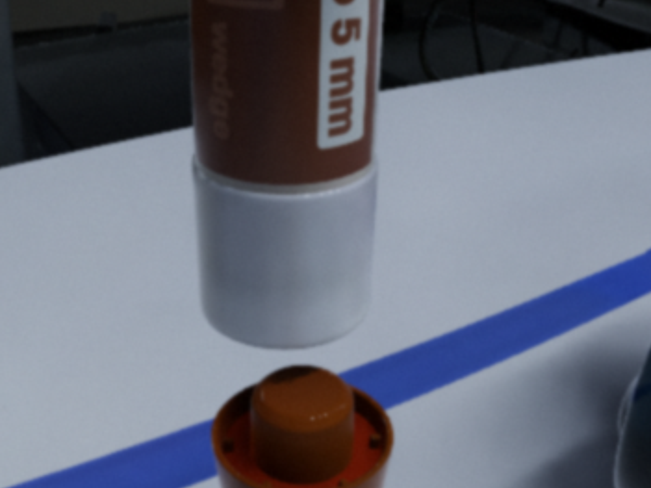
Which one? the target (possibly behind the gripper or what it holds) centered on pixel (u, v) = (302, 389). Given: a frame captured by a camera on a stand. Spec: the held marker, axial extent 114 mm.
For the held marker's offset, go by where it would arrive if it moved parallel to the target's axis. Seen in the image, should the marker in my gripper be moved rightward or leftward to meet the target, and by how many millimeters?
Rightward, 1.8 mm

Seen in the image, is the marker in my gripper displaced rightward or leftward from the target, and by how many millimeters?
Leftward, 1.8 mm

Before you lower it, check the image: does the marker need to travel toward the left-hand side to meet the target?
No

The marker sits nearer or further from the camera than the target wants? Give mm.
Further, 9.4 mm.

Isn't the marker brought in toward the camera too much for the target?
No

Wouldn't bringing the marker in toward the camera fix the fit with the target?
Yes
